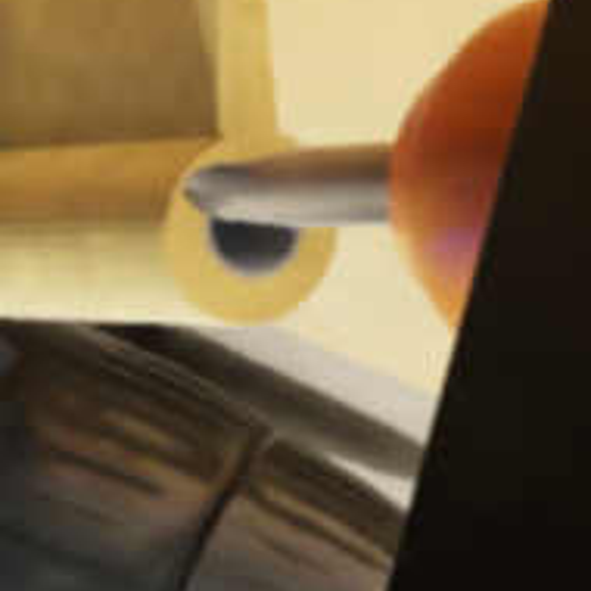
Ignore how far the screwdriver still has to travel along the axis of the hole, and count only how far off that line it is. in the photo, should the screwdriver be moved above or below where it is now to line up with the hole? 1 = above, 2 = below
2
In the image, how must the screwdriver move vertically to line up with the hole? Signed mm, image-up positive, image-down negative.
-3 mm
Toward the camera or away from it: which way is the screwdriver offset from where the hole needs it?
Toward
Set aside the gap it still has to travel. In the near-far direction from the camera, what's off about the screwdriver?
It's too near the camera.
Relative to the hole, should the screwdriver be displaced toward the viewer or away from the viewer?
Away from the viewer
